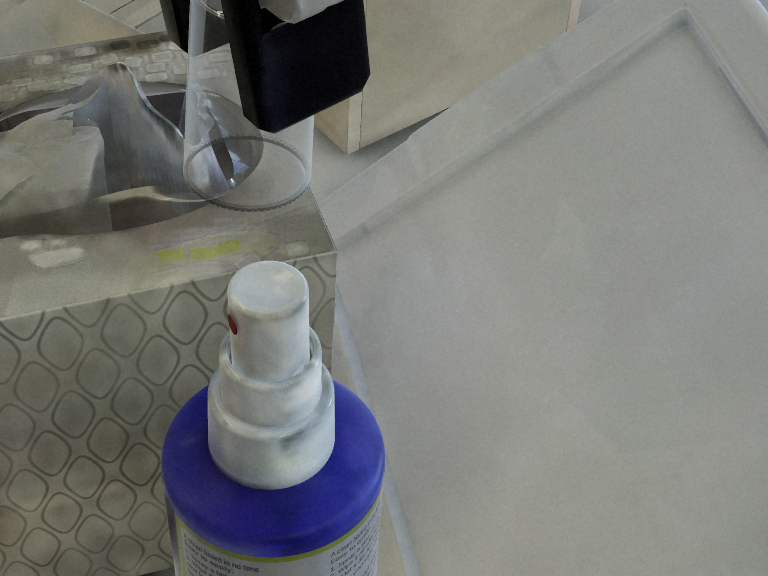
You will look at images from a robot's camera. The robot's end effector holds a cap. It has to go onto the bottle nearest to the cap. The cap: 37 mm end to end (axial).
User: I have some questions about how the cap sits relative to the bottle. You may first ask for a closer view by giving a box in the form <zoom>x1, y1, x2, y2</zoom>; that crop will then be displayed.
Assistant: <zoom>110, 110, 380, 380</zoom>
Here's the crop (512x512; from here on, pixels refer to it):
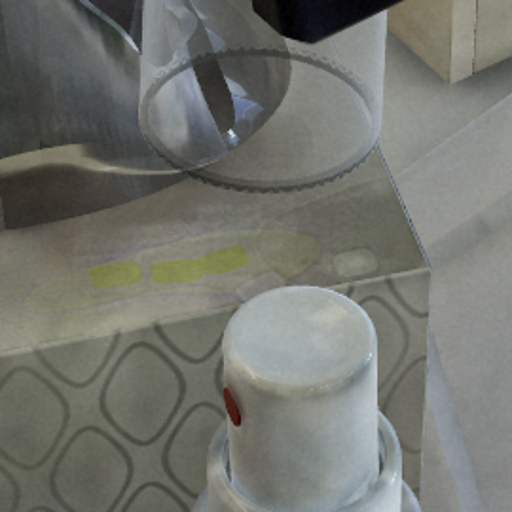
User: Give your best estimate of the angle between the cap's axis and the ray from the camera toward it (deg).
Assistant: 54°
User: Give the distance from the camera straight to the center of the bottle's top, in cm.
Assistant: 26.6 cm
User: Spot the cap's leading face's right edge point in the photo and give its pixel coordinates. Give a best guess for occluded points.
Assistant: [381, 122]
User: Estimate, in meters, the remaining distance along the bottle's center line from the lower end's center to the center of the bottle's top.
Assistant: 0.0296 m
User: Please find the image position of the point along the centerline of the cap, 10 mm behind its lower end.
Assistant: [264, 32]
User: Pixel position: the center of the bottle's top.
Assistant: [299, 335]
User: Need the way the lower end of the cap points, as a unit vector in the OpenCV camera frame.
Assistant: [-0.10, 0.75, 0.65]
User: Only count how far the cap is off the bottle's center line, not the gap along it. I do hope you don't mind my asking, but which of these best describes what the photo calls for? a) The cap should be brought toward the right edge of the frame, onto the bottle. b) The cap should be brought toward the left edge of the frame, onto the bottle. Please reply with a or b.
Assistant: a
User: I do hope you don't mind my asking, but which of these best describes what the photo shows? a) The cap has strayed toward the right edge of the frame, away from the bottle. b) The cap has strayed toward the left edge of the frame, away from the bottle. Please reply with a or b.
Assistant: b
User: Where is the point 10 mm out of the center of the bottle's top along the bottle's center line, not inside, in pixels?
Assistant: [297, 266]
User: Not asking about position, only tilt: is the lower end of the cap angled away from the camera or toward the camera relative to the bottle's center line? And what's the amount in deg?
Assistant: toward, 5°
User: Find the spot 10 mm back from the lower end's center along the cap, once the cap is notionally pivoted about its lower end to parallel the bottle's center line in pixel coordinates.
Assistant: [257, 37]
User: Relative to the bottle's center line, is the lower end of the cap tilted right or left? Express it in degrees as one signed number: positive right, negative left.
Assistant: -4
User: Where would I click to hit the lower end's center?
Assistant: [260, 119]
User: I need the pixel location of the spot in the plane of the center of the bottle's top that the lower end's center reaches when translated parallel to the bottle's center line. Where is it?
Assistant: [270, 335]
